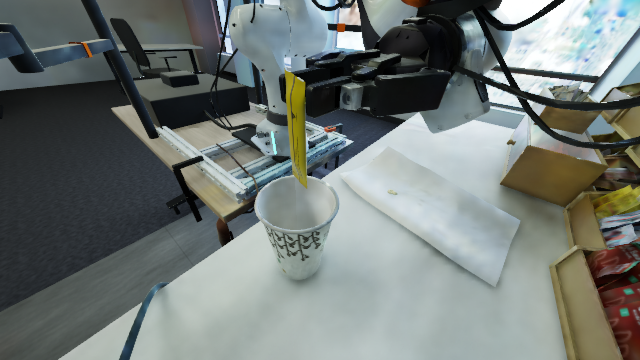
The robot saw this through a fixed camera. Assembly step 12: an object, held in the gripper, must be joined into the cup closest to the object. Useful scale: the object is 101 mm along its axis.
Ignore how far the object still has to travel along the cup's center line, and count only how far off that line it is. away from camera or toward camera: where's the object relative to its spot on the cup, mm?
away from camera, 3.7 mm

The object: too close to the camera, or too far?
Too far

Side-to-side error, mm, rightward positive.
2.1 mm

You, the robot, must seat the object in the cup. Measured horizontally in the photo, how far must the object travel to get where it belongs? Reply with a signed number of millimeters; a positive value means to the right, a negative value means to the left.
-2.1 mm

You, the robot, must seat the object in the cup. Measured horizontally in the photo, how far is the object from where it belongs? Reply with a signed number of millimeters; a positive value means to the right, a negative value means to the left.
+2.1 mm

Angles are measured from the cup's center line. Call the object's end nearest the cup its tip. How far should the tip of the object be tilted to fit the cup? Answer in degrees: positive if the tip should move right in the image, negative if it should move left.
-2°

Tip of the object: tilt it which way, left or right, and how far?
2° to the left

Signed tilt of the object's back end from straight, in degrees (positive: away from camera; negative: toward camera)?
-3°
